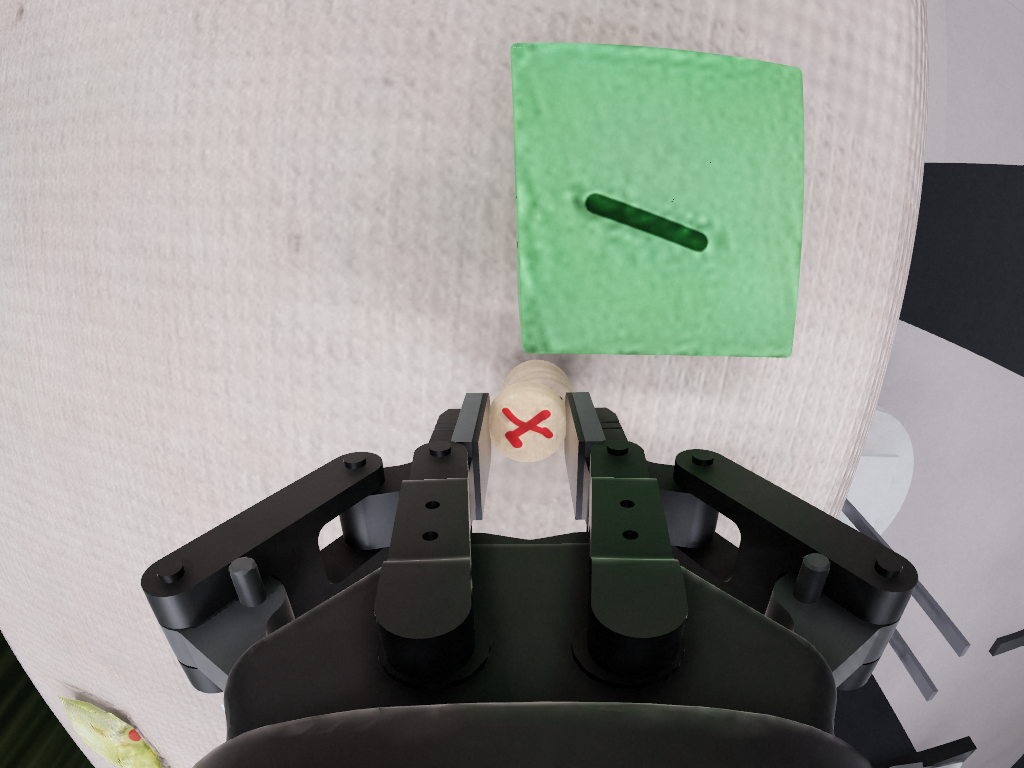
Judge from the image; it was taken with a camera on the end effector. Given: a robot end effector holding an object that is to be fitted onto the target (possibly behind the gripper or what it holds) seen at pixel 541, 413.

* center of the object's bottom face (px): [527, 415]
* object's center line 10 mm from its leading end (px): [527, 428]
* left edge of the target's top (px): [505, 414]
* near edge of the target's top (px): [540, 379]
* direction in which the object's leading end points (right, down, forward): [0.02, -0.33, 0.94]
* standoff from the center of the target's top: 5.9 mm
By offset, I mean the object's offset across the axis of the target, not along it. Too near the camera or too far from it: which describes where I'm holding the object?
Too near the camera.
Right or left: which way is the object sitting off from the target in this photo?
left
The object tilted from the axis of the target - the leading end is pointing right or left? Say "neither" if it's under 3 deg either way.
neither
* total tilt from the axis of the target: 1 deg
